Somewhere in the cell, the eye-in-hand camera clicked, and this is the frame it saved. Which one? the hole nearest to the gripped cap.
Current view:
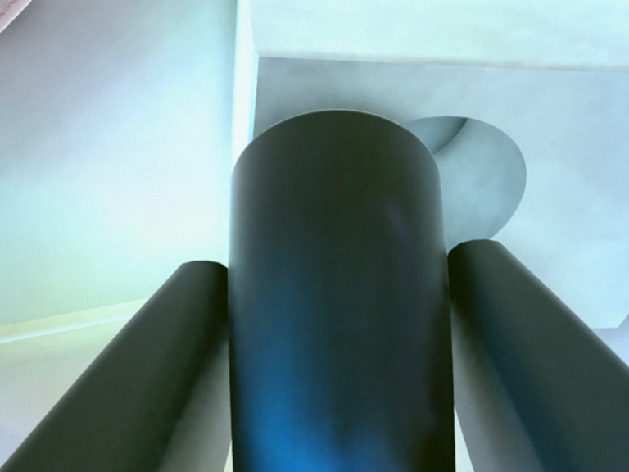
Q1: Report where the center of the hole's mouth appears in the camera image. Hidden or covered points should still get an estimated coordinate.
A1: (422, 202)
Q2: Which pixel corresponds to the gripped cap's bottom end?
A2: (334, 190)
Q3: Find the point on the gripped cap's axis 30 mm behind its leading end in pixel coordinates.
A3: (343, 456)
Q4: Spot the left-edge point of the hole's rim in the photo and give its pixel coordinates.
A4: (322, 231)
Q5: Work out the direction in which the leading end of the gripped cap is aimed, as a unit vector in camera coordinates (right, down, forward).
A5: [0.00, -0.75, 0.66]
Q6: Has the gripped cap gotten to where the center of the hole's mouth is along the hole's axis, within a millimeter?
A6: No
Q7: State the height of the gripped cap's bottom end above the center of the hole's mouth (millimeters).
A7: 7 mm
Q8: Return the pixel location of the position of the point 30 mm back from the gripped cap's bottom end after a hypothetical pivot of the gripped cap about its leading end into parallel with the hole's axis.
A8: (389, 447)
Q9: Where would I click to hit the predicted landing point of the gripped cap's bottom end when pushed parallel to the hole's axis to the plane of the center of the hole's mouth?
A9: (325, 148)
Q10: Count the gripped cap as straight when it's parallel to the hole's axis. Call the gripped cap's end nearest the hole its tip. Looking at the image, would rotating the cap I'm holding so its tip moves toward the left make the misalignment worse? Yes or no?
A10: No
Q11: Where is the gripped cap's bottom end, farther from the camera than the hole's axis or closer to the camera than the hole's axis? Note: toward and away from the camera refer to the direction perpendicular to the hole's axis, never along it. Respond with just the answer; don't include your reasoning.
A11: Closer
